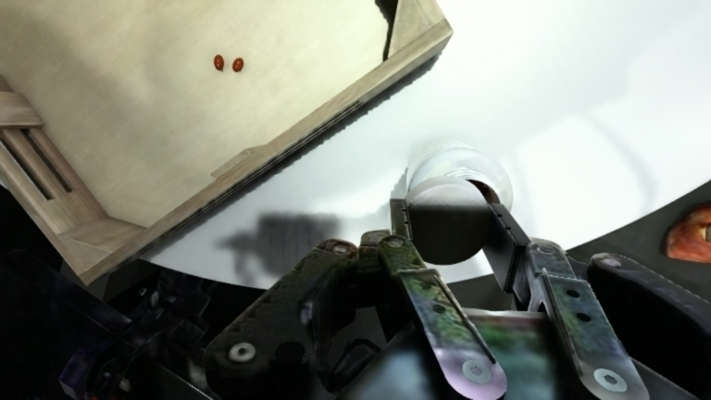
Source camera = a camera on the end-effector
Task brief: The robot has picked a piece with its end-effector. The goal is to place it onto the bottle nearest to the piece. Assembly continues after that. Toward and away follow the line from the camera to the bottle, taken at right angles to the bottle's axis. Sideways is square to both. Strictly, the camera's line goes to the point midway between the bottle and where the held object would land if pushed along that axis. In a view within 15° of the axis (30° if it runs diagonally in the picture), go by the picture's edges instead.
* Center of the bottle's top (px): (467, 211)
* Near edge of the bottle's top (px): (450, 179)
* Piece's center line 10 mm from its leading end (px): (446, 226)
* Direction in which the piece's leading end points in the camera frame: [0.04, -0.40, 0.92]
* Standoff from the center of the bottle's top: 7.1 mm
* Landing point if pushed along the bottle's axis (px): (440, 212)

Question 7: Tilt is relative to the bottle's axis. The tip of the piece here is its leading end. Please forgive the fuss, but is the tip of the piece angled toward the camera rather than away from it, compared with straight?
Yes

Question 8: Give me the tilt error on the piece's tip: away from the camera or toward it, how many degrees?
Toward the camera, 11°
